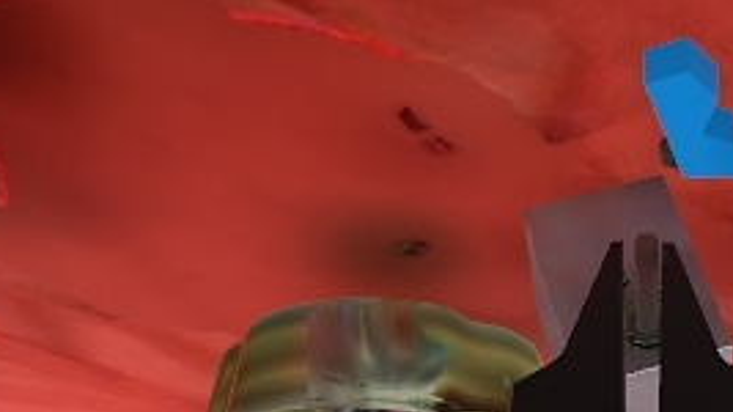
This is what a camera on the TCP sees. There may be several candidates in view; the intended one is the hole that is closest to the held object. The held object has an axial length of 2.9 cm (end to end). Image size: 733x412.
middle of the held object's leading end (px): (646, 331)
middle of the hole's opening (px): (648, 324)
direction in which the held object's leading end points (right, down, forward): [0.02, 0.47, 0.88]
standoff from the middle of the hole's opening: 1.7 mm
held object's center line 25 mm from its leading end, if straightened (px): (648, 243)
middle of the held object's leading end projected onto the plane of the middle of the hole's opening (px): (646, 336)

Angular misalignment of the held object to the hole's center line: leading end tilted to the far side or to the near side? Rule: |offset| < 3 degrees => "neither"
far side

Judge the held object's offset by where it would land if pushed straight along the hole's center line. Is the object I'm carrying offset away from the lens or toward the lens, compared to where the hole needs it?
It's offset toward the lens.

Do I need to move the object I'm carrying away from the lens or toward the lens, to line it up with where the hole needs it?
I need to move it away from the lens.
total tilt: 5 degrees
